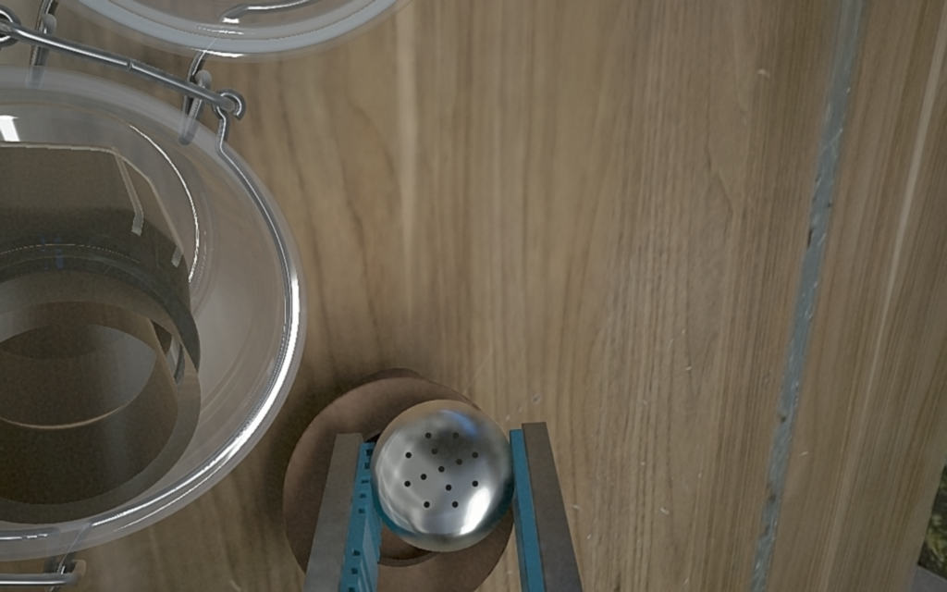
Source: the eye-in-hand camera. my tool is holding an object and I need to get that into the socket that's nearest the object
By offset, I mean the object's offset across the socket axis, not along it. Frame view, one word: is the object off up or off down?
up

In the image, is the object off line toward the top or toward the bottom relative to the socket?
Toward the top

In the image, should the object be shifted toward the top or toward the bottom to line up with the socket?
Toward the bottom

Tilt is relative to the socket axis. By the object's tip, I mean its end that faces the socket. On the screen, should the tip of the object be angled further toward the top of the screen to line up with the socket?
Yes

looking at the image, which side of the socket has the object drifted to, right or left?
right

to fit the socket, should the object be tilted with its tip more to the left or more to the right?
left
